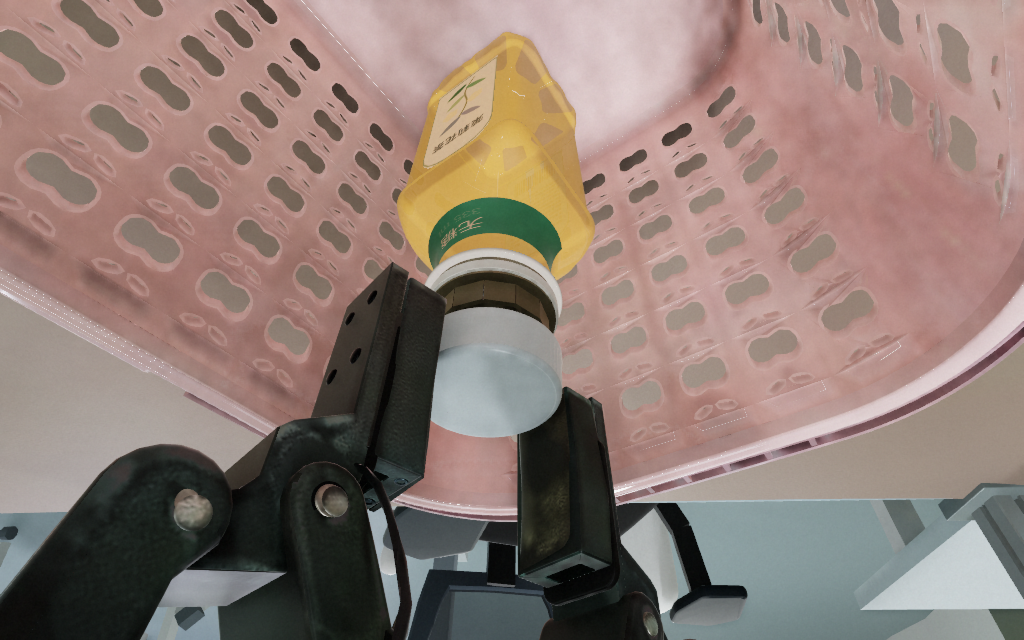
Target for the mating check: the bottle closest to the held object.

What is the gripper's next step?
Shift the held object 3.1 mm further from the camera. Then slide it straight on.
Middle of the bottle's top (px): (490, 342)
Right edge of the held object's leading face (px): (561, 362)
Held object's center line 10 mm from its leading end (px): (487, 389)
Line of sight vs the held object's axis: 50°
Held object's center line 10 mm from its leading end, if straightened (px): (486, 388)
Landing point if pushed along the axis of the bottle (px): (490, 334)
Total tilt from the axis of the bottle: 0°
